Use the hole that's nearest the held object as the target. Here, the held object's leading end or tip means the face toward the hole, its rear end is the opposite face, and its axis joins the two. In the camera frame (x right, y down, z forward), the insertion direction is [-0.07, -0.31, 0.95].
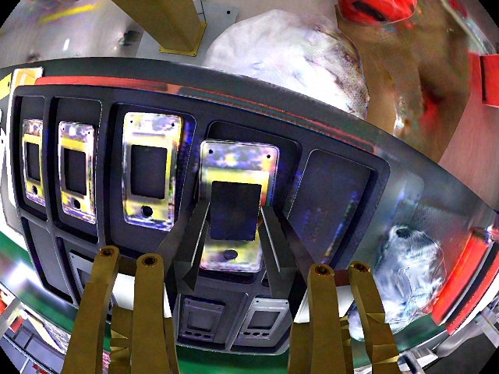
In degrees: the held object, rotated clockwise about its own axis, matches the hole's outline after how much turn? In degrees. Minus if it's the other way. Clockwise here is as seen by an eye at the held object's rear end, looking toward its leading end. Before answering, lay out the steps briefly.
Across its leading end, its midline runs from x=199, y=209 to x=269, y=214
Matched to the hole, that would run from x=199, y=204 to x=267, y=219
So it's rolled about 9° counterclockwise
Final answer: 9

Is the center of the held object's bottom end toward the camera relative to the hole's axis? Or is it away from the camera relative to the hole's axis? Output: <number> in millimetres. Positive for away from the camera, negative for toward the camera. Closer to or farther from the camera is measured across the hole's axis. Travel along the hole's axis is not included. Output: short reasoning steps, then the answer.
Leading end at x=234, y=212, hole at x=234, y=218
Gap along the axis ≈ 18.5 mm
Pushed straight in, it lands at x=234, y=202
Its miss has a component of 15.4 px toward the camera
Scale that way ≈ 1.09 px/mm
Offset = 15.4 / 1.09 = 14.1 mm
Final answer: -14.1

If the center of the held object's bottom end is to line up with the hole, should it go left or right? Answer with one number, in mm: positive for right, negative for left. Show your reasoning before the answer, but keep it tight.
Leading end at x=234, y=212, hole at x=234, y=218
Gap along the axis ≈ 18.5 mm
Pushed straight in, it lands at x=234, y=202
Its miss has a component of 0.2 px right
Scale that way ≈ 1.2 px/mm
Offset = 0.2 / 1.2 = 0.2 mm
Final answer: -0.2
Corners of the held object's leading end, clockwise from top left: x=202, y=138, x=279, y=145, x=260, y=268, x=199, y=264
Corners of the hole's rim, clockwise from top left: x=208, y=116, x=305, y=143, x=253, y=286, x=180, y=272
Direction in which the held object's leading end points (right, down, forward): [-0.06, -0.30, 0.95]
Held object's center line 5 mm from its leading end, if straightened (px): x=234, y=215
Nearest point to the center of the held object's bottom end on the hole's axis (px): x=234, y=229
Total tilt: 1°
